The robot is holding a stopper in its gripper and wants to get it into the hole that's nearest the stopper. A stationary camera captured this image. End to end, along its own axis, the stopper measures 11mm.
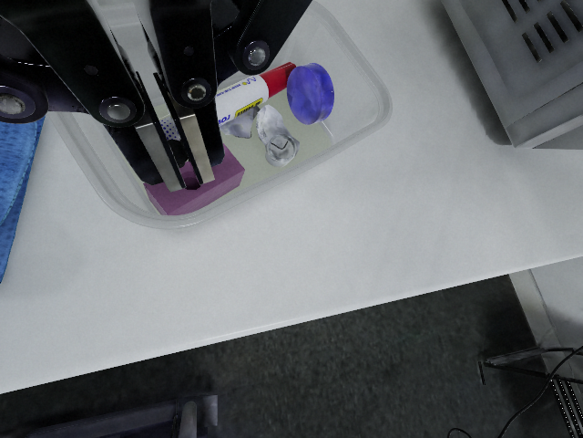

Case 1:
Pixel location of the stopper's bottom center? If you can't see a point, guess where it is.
[178, 163]

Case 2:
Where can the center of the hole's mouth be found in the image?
[190, 180]

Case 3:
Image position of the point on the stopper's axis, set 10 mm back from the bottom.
[174, 151]

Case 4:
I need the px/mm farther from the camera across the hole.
1.7

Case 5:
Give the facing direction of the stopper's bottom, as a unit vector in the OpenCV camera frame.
[-0.26, 0.27, 0.93]

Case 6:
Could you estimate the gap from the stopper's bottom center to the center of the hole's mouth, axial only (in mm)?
19.9 mm

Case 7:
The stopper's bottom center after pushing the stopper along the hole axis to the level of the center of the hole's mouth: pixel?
[180, 182]

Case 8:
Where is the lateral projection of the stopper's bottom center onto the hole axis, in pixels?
[190, 161]

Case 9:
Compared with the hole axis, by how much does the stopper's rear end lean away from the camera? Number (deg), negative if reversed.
-3

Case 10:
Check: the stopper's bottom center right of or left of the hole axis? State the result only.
Left

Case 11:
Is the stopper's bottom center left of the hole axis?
Yes

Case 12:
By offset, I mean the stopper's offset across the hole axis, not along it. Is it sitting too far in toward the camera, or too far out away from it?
Too far in toward the camera

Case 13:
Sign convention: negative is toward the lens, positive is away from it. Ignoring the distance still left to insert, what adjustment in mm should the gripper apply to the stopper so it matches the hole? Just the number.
1.2
